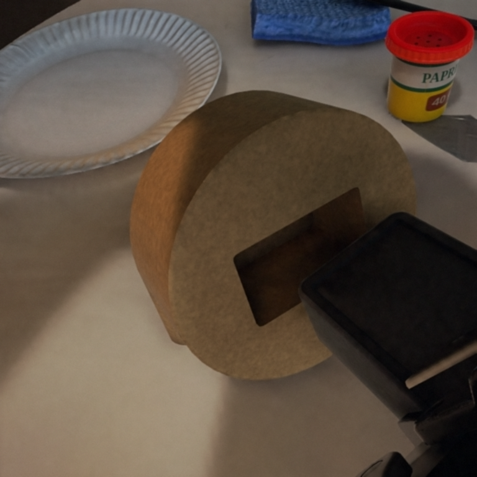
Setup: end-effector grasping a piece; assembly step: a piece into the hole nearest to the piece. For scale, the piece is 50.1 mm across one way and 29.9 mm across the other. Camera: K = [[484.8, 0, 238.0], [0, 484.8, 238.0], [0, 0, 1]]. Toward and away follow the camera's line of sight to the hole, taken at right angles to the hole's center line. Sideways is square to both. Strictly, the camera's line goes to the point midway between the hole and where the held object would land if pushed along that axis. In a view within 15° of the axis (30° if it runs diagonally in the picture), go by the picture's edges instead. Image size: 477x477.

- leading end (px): (354, 272)
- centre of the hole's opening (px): (307, 258)
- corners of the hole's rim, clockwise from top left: (231, 256), (358, 185), (371, 259), (258, 329)
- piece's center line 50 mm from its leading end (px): (466, 356)
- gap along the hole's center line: 10.7 mm
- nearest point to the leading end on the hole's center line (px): (325, 270)
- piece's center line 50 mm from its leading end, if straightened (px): (466, 346)
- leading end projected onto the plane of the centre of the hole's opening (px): (336, 260)
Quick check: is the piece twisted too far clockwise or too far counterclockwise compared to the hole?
counterclockwise
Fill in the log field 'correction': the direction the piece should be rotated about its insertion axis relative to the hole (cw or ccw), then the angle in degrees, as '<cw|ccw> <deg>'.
cw 7.8
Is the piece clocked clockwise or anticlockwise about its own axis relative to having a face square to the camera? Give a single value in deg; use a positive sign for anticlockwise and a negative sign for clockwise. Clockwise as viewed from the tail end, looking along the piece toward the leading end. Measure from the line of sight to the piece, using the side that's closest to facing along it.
-23.4
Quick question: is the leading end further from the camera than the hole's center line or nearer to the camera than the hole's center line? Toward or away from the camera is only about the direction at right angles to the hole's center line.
further
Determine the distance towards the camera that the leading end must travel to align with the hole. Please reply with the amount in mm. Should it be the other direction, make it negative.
13.4
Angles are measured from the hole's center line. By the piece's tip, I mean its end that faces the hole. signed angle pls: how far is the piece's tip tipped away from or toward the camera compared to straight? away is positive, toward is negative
-4.3°
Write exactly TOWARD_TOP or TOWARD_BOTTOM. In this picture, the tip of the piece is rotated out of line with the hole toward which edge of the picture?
TOWARD_TOP
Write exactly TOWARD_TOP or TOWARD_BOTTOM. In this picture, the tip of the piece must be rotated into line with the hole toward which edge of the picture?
TOWARD_BOTTOM
